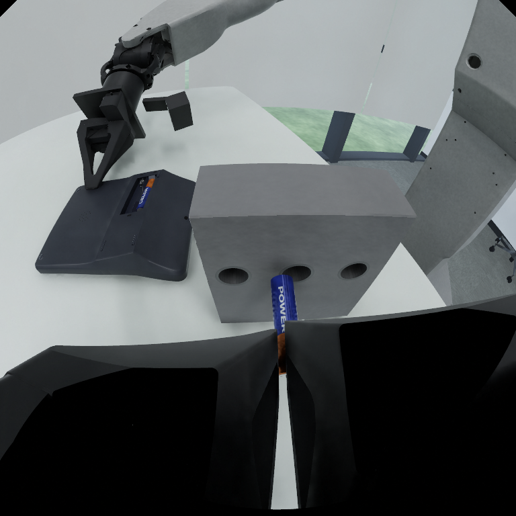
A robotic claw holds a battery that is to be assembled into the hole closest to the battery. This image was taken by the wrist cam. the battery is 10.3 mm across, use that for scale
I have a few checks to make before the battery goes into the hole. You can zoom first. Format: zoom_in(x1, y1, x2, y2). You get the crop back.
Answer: zoom_in(220, 210, 330, 320)
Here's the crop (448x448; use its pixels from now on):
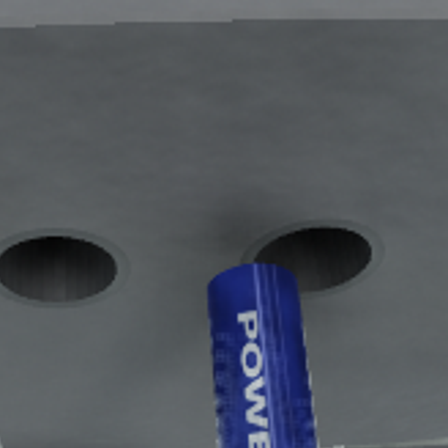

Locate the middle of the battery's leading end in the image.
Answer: [251, 282]

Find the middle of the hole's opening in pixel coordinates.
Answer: [312, 261]

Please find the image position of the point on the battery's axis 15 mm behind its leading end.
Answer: [264, 403]

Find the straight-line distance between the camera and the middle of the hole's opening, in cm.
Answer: 12.2 cm

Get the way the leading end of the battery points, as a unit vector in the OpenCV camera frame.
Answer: [-0.04, -0.80, 0.60]

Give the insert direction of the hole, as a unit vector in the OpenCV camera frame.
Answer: [-0.05, -0.80, 0.59]

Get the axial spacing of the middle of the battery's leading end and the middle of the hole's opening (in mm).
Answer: 6.3 mm

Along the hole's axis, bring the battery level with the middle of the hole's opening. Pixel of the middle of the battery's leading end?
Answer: [246, 236]

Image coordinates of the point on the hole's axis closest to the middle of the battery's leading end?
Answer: [319, 305]

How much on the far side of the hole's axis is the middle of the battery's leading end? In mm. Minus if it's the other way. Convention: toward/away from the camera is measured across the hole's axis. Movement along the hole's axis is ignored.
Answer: -7.7

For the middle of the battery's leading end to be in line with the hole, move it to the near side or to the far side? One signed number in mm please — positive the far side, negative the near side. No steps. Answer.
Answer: 7.7

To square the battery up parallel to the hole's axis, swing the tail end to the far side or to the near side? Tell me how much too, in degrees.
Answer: far side, 1°
